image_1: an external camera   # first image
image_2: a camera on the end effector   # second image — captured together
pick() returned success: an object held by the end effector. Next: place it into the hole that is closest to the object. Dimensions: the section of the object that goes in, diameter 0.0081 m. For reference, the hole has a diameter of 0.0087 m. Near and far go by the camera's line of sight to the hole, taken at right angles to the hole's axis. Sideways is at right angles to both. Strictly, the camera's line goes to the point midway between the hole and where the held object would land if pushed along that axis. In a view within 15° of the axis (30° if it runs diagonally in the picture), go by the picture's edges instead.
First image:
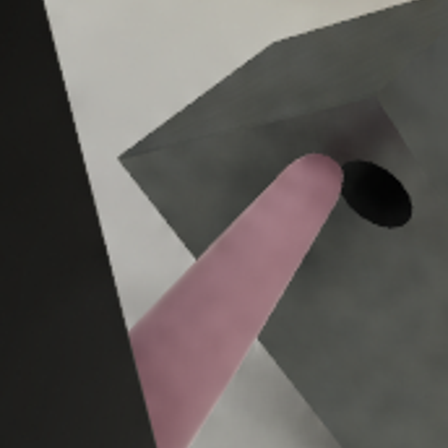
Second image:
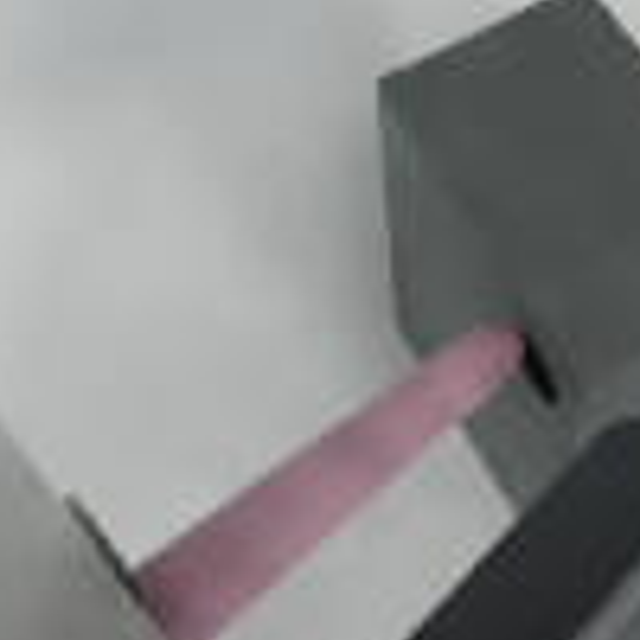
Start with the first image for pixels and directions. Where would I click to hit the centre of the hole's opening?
(374, 194)
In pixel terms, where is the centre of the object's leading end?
(326, 165)
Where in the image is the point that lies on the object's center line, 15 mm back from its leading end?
(247, 268)
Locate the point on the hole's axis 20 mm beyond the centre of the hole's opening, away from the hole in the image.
(236, 337)
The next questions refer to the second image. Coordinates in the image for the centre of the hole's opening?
(534, 366)
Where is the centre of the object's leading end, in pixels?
(514, 333)
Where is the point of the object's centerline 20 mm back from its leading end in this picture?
(362, 454)
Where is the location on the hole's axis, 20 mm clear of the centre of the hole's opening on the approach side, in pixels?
(364, 453)
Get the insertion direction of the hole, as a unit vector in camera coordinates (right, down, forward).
[0.89, -0.43, 0.12]
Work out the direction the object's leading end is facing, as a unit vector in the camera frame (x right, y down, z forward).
[0.79, -0.59, 0.16]
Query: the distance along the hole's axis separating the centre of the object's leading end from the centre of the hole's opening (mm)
1.2
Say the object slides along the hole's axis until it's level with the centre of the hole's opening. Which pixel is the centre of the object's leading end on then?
(524, 328)
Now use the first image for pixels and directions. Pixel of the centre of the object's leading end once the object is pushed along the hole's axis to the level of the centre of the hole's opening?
(333, 158)
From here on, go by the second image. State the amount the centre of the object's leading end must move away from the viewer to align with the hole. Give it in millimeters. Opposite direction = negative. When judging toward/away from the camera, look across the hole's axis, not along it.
3.8
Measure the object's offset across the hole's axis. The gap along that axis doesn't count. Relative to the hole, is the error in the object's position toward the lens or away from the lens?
Toward the lens
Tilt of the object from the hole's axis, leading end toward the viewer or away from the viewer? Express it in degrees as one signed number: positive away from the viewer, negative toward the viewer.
1
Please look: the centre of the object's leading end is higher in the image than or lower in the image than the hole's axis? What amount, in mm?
3.9 mm higher
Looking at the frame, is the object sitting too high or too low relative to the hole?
Too high
